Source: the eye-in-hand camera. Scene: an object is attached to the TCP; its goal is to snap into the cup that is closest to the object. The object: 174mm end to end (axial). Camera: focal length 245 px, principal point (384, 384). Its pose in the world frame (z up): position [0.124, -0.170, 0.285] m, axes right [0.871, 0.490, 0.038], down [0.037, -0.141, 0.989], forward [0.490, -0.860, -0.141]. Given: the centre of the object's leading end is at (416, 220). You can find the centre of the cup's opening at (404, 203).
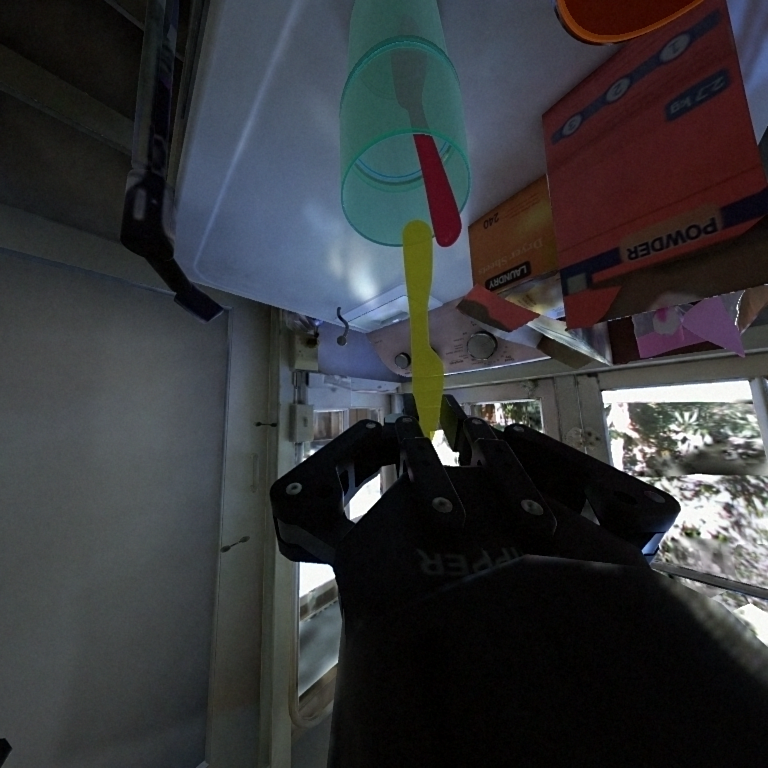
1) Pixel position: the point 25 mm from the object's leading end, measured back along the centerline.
(417, 253)

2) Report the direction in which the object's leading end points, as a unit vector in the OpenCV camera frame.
[-0.03, -1.00, 0.06]

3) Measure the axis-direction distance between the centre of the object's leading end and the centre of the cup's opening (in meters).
0.0003

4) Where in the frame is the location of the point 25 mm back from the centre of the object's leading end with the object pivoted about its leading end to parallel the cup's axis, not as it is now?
(418, 251)

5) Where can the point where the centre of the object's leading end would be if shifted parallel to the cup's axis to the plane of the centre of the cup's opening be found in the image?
(416, 220)

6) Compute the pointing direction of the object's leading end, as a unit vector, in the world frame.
[-0.04, 0.08, -1.00]

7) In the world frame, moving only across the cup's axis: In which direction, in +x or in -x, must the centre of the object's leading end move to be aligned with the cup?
-x

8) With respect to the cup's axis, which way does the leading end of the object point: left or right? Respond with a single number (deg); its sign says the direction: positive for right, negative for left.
1

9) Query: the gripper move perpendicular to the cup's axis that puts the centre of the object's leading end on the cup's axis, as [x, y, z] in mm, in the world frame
[-15.6, 7.9, 0.0]

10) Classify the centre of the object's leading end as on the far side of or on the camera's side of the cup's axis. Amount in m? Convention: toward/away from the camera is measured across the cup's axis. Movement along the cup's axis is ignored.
0.0158 m to the far side

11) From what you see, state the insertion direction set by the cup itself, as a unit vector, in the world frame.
[0.00, 0.00, -1.00]

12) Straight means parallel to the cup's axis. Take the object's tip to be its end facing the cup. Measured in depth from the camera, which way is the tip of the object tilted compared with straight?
Toward the camera

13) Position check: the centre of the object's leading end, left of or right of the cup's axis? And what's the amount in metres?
0.0073 m right

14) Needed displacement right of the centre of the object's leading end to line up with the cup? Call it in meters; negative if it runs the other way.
-0.0073
